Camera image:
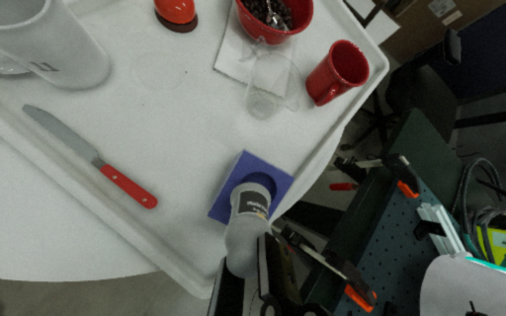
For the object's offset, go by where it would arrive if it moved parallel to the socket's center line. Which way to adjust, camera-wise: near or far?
Far.

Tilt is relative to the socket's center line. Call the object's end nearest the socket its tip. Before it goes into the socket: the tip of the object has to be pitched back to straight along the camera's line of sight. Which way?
Away from the lens

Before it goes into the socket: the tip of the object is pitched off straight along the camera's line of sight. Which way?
Toward the lens

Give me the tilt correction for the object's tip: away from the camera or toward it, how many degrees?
Away from the camera, 13°

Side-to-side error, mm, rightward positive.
-9.5 mm

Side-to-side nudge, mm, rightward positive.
9.5 mm

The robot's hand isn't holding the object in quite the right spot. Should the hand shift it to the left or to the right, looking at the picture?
It should shift it to the right.

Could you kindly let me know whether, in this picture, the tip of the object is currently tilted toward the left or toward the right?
The tip is tilted toward the right.

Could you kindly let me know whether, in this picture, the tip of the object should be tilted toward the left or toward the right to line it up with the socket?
The tip should be tilted toward the left.

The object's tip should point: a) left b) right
a
